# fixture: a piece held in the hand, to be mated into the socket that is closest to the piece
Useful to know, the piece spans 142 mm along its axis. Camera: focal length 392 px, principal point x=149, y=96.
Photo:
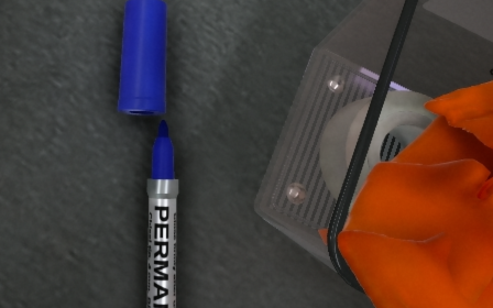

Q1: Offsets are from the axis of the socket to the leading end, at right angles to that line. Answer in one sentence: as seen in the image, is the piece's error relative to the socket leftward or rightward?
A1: Its error is rightward.
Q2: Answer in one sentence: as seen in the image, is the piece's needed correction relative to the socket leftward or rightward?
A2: Its needed correction is leftward.
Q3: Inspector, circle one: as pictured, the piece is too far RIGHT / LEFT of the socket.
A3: Right
